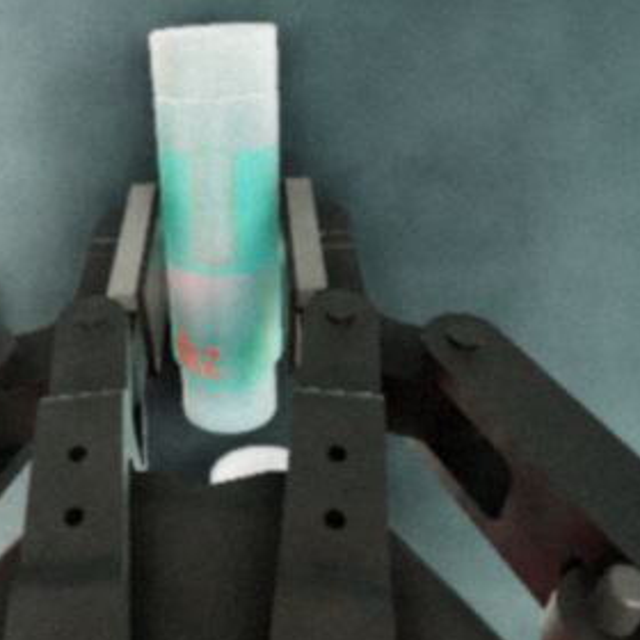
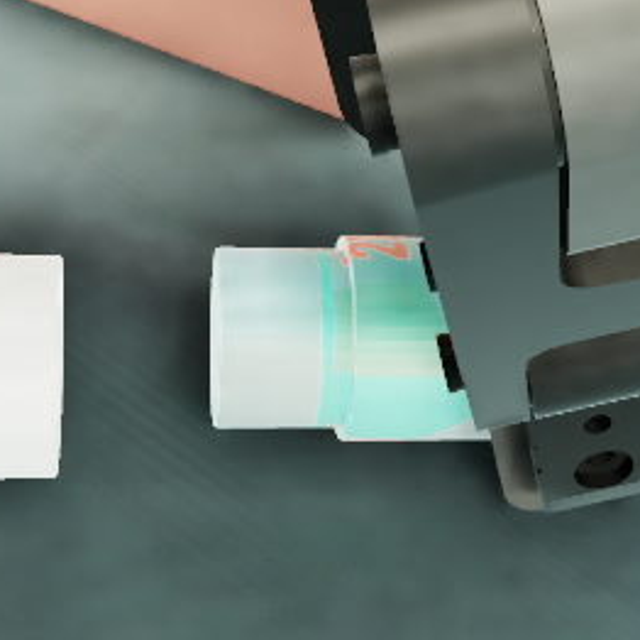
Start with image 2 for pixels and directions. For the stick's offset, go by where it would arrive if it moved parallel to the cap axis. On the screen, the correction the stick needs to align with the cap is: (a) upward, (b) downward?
(b) downward
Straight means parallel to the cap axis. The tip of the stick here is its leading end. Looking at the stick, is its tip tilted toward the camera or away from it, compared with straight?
away
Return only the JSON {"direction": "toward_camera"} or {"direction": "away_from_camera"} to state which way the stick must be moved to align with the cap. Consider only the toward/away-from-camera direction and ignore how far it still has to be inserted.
{"direction": "toward_camera"}
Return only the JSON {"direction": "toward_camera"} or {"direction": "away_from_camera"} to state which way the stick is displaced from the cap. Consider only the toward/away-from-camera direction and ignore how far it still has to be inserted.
{"direction": "away_from_camera"}
